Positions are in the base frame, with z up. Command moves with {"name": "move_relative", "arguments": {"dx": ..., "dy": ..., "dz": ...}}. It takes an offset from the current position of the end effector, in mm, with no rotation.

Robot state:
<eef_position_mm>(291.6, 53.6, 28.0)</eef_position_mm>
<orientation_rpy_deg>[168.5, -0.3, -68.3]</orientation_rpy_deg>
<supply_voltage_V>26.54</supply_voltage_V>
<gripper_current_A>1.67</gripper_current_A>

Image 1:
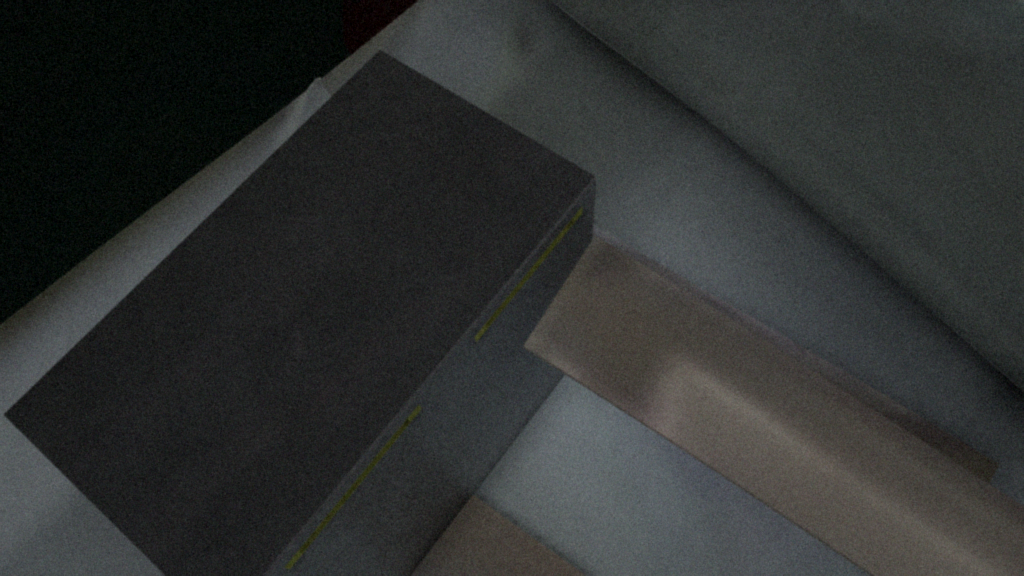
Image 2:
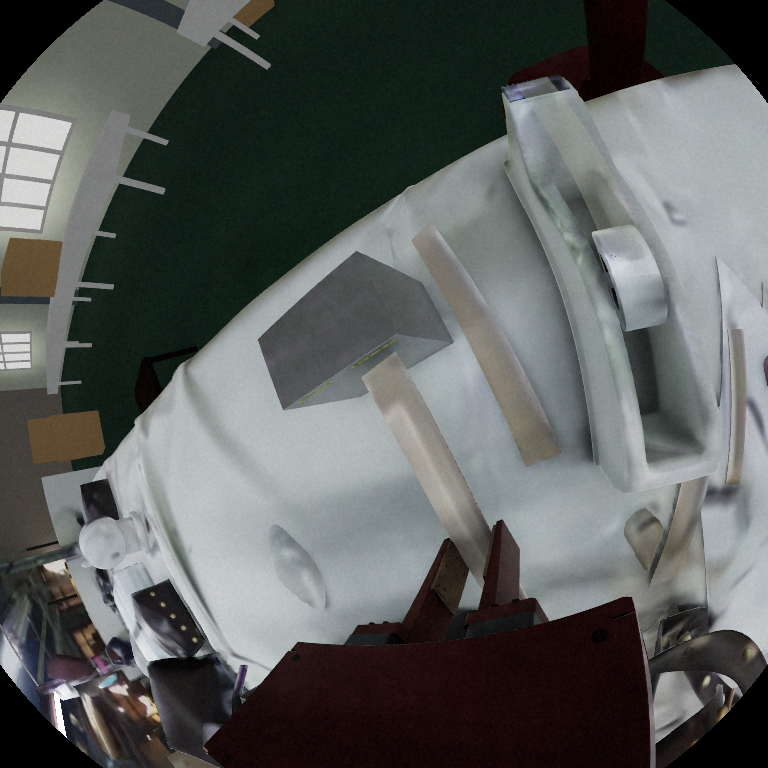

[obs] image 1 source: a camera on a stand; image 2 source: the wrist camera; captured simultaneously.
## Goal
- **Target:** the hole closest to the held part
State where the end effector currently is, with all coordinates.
(291.6, 53.6, 28.0)
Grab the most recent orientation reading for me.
[168.5, -0.3, -68.3]
